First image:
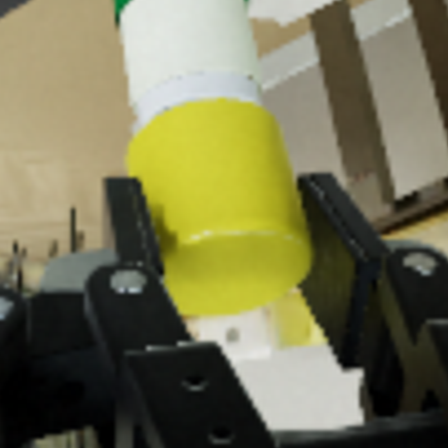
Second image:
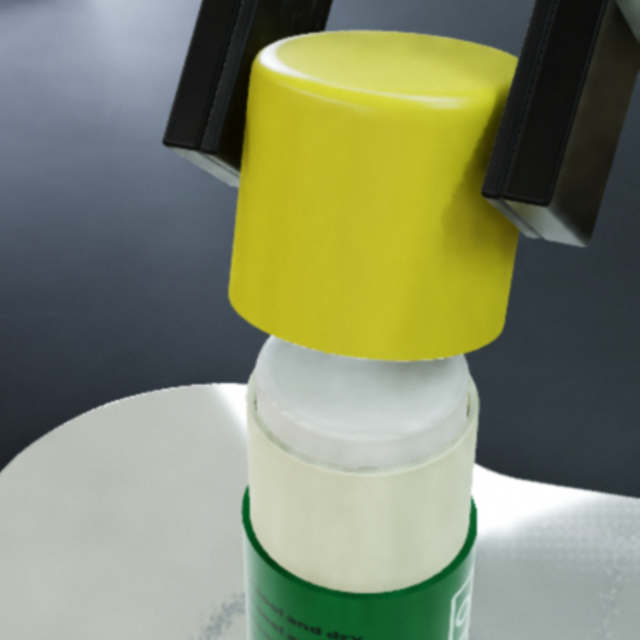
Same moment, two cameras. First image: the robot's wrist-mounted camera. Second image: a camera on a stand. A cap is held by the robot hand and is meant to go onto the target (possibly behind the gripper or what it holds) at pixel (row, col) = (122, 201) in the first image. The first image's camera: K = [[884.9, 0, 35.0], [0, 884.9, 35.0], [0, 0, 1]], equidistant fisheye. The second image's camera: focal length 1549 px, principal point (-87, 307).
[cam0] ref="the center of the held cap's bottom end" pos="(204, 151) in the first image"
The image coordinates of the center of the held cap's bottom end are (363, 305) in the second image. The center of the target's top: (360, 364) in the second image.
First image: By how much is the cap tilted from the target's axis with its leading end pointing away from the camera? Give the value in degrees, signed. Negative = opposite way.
18
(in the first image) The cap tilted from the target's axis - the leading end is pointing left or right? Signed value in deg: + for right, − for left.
-3
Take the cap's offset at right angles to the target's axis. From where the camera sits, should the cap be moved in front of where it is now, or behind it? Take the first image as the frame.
behind
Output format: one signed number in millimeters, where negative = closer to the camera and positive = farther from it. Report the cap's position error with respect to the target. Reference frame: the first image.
-2
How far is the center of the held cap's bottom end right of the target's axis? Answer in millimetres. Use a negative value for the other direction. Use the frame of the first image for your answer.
0
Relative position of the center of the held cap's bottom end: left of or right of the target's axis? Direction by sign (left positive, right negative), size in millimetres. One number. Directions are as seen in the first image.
0
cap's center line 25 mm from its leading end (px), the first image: (226, 258)
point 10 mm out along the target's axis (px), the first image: (208, 168)
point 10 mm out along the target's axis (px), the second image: (361, 298)
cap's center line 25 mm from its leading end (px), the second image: (390, 99)
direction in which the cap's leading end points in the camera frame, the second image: [0.00, 0.92, 0.40]
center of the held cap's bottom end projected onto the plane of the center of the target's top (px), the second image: (362, 351)
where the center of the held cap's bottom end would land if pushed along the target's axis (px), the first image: (199, 118)
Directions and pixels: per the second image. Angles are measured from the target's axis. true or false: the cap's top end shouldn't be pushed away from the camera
true
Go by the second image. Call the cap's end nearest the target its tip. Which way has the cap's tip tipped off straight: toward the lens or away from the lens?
Toward the lens, by 17°.
